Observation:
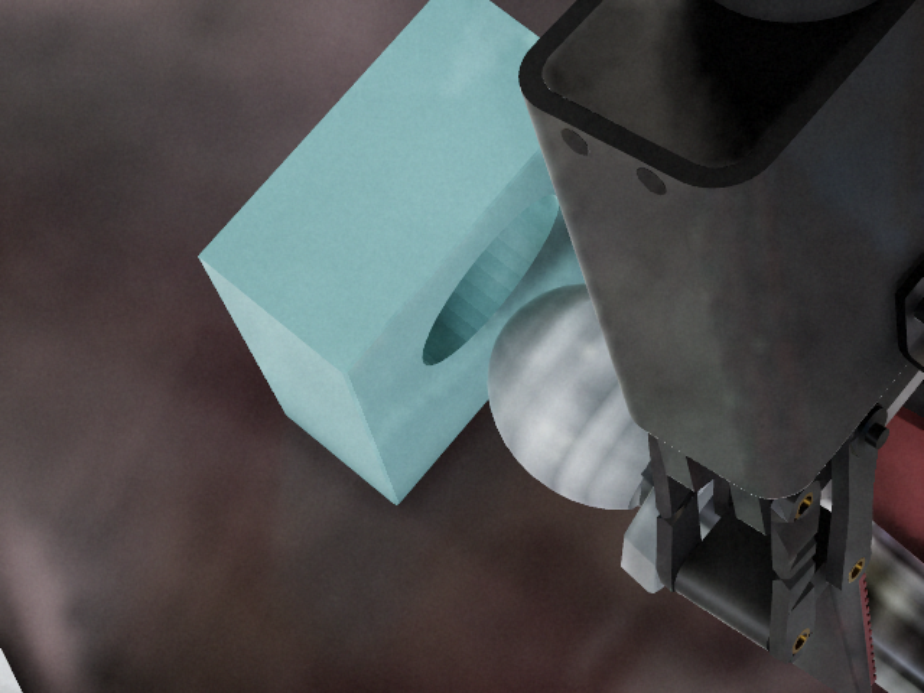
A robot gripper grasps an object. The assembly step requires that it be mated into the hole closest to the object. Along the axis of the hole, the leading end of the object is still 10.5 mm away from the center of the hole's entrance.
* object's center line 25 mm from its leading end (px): (585, 381)
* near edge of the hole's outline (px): (472, 265)
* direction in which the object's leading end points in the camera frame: [-0.76, -0.61, 0.25]
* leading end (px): (510, 322)
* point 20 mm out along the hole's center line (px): (551, 328)
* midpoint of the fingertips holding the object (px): (875, 607)
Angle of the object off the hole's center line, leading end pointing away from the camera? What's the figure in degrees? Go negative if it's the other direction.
2.1
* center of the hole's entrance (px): (491, 281)
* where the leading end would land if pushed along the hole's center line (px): (479, 298)
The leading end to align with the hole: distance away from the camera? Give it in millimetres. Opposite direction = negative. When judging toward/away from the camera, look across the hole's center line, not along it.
-1.3
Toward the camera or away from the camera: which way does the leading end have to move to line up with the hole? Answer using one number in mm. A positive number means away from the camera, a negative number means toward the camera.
-1.3
